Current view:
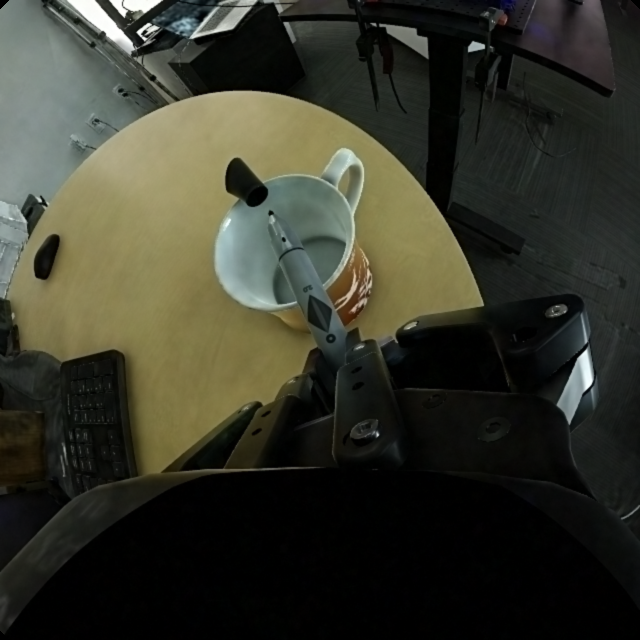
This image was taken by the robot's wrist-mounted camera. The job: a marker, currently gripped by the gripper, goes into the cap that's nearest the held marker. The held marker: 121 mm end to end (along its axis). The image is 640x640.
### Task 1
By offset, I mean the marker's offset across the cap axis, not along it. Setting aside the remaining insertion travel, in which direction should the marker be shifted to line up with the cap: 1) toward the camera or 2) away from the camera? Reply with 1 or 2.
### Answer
2
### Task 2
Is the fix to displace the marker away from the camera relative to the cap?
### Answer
Yes
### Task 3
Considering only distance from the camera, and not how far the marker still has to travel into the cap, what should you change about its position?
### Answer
Move it farther from the camera
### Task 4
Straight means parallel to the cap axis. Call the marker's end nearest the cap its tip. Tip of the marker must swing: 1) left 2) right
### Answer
1
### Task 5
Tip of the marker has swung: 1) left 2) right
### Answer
2
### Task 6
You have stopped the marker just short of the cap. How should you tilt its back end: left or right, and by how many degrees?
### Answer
Right, 12°
